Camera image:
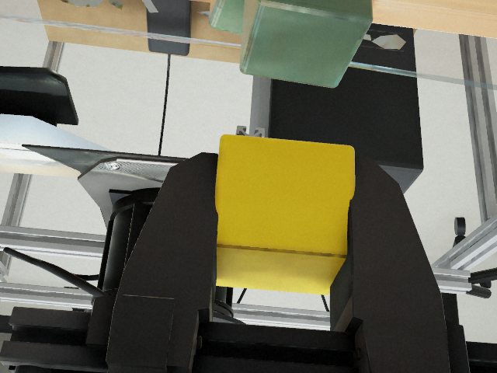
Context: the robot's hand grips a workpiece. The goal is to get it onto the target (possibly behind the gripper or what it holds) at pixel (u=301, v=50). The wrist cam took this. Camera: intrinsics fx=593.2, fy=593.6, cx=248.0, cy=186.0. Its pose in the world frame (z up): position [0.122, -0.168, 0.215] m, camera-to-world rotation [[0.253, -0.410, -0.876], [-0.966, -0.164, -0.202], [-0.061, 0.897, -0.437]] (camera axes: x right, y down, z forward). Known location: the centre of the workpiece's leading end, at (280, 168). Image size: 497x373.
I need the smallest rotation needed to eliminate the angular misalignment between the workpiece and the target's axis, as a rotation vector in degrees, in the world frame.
[0, 0, 0]

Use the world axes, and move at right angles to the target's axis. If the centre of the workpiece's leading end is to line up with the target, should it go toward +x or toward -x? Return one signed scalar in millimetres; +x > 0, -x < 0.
5

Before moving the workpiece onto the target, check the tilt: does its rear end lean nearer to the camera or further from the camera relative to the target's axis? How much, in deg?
0°

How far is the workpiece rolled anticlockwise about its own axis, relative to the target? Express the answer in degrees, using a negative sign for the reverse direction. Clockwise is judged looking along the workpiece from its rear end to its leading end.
6

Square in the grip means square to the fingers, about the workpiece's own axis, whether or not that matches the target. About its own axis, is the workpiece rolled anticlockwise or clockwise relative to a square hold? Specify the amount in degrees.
2° clockwise

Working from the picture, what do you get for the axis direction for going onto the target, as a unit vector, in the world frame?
[0.00, 0.00, -1.00]

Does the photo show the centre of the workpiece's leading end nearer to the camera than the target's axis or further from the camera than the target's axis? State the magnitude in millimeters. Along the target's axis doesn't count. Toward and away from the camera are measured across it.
4 mm further

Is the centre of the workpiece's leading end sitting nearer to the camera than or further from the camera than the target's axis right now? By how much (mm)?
4 mm further
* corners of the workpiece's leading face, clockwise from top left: (220, 131), (356, 144), (330, 199), (217, 189)
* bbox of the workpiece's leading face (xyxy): [217, 131, 356, 199]
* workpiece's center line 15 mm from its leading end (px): (278, 226)
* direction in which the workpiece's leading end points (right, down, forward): [0.07, -0.90, 0.44]
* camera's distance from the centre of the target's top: 15.8 cm
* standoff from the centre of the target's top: 33 mm
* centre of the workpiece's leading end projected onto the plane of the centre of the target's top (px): (285, 58)
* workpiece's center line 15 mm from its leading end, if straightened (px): (278, 226)
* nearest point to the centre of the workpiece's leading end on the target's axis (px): (298, 162)
